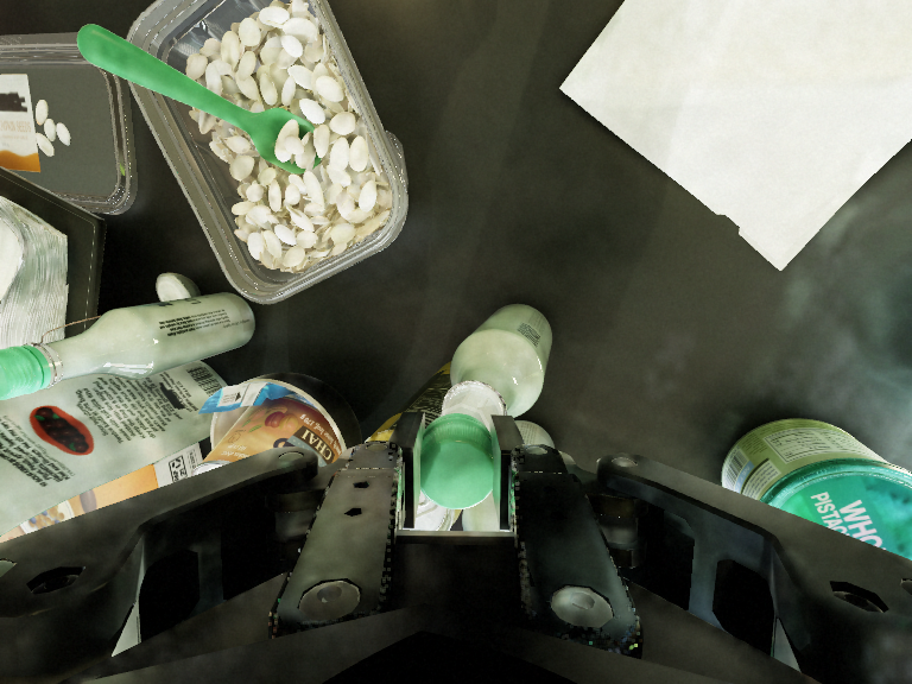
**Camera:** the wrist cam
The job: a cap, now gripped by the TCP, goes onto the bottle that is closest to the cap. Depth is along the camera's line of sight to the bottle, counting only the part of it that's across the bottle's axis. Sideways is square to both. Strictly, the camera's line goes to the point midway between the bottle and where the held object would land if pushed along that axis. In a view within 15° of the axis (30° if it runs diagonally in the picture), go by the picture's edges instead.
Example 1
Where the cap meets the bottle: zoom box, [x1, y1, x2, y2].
[370, 370, 520, 520]
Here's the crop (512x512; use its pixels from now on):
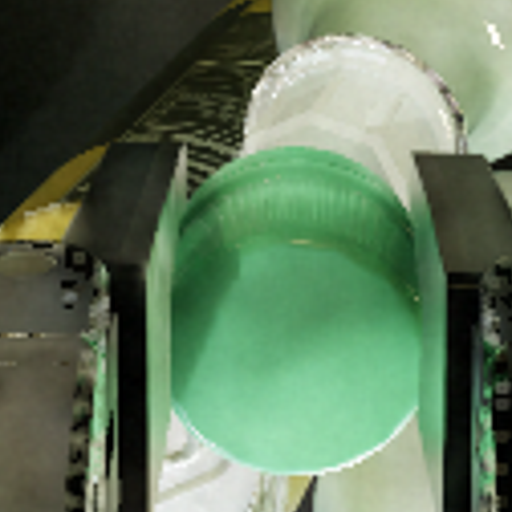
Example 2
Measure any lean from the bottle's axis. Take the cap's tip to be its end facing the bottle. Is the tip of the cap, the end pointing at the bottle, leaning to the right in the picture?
No
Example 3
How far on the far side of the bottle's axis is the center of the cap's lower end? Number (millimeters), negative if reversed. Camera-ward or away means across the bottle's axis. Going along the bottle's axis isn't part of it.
1.5
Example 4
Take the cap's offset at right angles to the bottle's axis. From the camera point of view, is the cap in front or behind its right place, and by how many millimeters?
Behind, 1.5 mm
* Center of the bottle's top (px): [319, 204]
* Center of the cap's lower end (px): [295, 259]
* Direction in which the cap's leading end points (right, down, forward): [0.01, -0.26, 0.97]
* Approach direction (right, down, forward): [0.26, -0.23, 0.94]
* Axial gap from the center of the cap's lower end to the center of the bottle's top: 9.7 mm
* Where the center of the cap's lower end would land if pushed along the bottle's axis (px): [319, 218]
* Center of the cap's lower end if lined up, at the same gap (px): [296, 244]
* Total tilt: 14.4°
